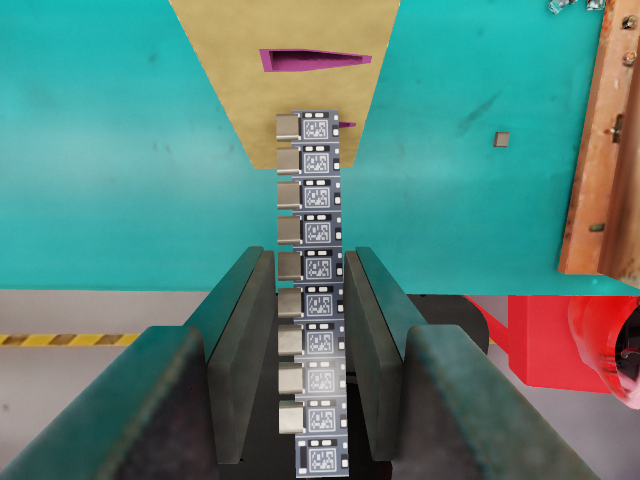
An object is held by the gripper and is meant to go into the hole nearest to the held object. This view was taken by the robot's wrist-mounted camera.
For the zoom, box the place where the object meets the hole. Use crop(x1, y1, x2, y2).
crop(160, 30, 520, 390)
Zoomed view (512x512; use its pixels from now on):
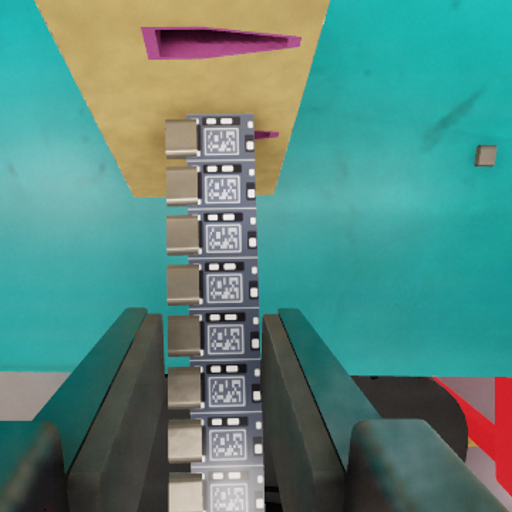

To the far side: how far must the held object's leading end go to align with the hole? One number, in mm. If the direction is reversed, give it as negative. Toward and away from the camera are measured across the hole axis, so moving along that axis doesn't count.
9.8

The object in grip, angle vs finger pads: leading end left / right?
Left

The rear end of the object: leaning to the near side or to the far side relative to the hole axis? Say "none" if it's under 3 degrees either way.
Far side

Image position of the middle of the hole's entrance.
x=222, y=135

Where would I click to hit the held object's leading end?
x=209, y=114

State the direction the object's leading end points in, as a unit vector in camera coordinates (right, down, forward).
[-0.04, -1.00, 0.09]

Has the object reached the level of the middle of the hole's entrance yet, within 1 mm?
Yes

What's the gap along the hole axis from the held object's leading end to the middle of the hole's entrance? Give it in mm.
0.6 mm

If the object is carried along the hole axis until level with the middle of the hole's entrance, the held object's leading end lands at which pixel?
x=209, y=112

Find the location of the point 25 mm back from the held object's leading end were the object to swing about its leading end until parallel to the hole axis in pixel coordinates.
x=212, y=221
